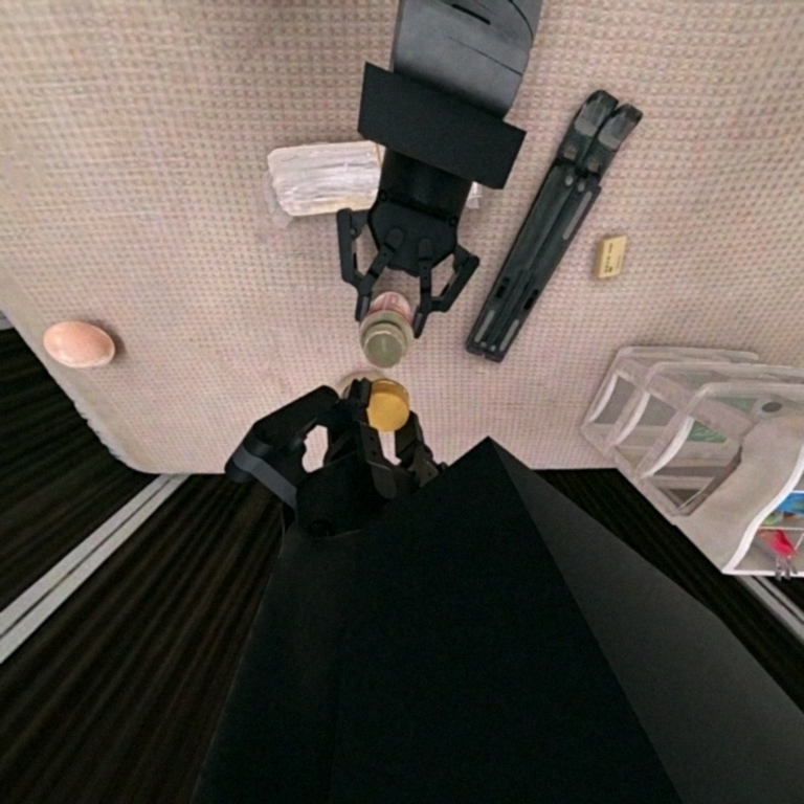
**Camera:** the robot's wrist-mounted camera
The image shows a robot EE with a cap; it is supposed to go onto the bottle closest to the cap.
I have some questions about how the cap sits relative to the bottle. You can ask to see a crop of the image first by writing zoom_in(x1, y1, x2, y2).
zoom_in(290, 290, 460, 460)
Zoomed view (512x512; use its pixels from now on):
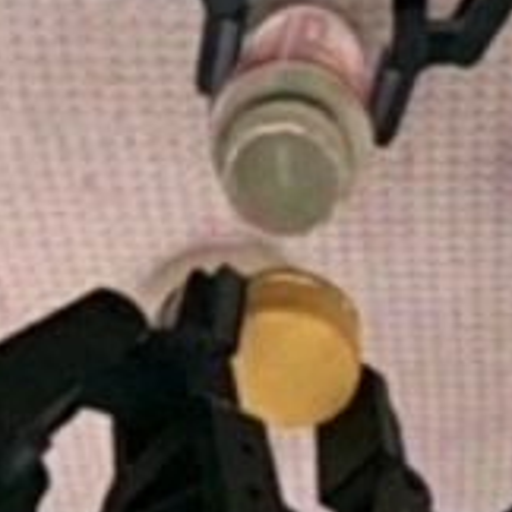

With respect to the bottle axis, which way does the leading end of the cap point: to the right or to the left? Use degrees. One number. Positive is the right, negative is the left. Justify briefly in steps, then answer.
Leading end at [287, 332]
10 mm back along its center line: [283, 355]
If it were straight, that would be at [284, 351]
The difference has a component of 0.2 px to the left
At about 3.91 px/mm, that's 0.2 / 3.91 = 0.1 mm
Its tail end leans asin(0.1 / 10) = 1° that way, so its leading end points to the right
=> +1

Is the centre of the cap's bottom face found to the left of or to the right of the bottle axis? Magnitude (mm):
7.3 mm right

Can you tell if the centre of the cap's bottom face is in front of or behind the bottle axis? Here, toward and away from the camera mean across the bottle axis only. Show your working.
Leading end at [287, 332], bottle at [282, 185]
Gap along the axis ≈ 28.2 mm
Pushed straight on, it lands at [293, 284]
Its miss has a component of 96.0 px away from the viewer
Scale that way ≈ 3.2 px/mm
Offset = 96.0 / 3.2 = 30.0 mm
=> Behind

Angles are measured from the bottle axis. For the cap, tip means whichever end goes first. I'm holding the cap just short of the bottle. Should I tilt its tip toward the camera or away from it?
Away from the camera.

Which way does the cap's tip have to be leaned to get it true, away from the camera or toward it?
Away

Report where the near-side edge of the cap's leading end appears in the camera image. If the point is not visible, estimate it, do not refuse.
[297, 269]

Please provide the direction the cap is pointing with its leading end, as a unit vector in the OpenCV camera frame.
[0.03, -0.59, 0.80]

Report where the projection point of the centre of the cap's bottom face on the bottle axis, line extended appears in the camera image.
[275, 224]
